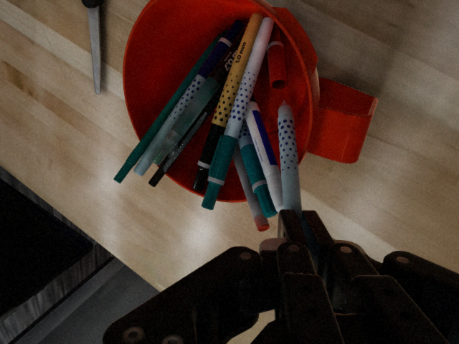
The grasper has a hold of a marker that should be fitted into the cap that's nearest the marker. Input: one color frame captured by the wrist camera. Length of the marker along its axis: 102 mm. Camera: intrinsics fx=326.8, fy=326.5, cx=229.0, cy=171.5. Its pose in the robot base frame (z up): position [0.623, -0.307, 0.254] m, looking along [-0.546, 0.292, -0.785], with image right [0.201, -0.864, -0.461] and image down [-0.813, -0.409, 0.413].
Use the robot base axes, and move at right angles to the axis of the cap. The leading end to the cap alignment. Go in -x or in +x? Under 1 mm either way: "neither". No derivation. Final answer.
-x

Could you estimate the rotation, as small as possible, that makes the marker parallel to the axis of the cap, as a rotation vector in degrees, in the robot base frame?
[2, -3, 0]

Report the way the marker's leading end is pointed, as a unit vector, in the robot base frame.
[0.45, 0.48, -0.75]

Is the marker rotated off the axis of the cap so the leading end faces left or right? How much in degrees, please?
Right, 1 degree

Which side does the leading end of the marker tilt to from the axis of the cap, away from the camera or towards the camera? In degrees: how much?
Away, 4 degrees

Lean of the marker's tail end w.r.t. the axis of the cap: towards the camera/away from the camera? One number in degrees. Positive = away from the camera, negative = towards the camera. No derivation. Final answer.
-4

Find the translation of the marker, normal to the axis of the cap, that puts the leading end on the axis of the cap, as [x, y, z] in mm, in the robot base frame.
[-2.9, 1.8, -0.7]
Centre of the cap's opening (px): x=279, y=84
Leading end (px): x=284, y=100
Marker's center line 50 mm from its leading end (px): x=289, y=168
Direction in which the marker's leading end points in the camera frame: [0.02, -0.88, 0.48]
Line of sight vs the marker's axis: 49 degrees
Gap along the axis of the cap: 15.5 mm
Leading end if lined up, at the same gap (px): x=280, y=103
